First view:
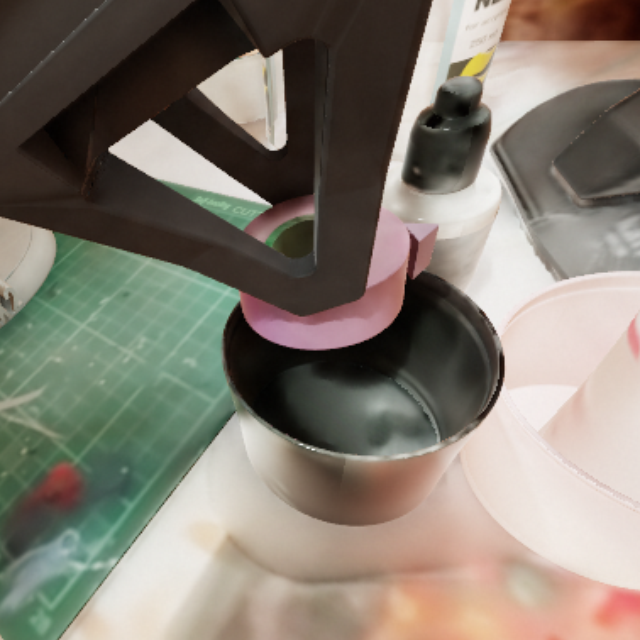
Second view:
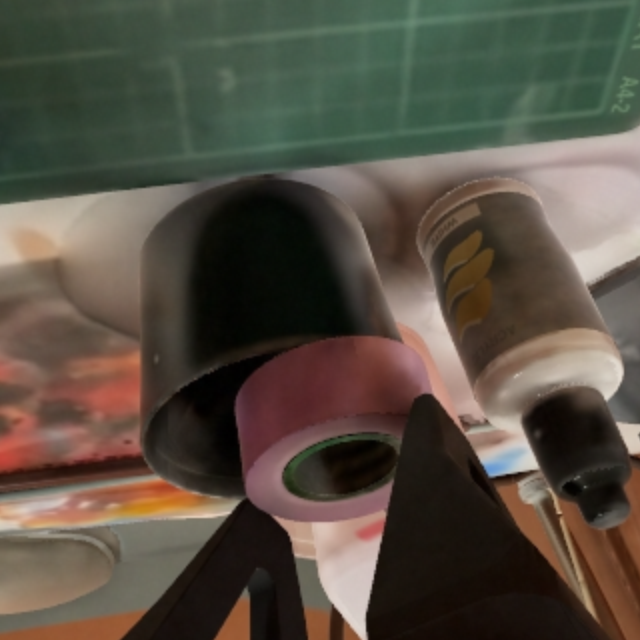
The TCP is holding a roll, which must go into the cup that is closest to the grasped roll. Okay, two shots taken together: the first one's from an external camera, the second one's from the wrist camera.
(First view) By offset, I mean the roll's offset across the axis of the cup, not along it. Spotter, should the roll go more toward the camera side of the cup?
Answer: Yes
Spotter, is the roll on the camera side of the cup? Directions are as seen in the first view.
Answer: No
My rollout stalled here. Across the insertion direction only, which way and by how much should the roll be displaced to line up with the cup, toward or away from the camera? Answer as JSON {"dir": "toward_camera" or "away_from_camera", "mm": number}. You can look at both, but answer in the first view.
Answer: {"dir": "toward_camera", "mm": 15.4}
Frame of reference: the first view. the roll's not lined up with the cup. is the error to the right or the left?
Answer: to the left
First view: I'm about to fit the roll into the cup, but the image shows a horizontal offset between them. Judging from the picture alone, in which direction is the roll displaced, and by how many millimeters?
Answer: Left, 8.7 mm.
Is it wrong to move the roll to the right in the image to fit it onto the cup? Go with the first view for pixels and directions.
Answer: No
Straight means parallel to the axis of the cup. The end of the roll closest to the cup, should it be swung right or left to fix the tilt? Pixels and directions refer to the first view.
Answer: It should be swung left.
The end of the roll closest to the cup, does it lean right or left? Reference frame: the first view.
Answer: It leans right.
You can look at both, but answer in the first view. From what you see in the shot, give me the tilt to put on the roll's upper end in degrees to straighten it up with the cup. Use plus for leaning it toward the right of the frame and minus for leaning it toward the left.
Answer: 1.8°
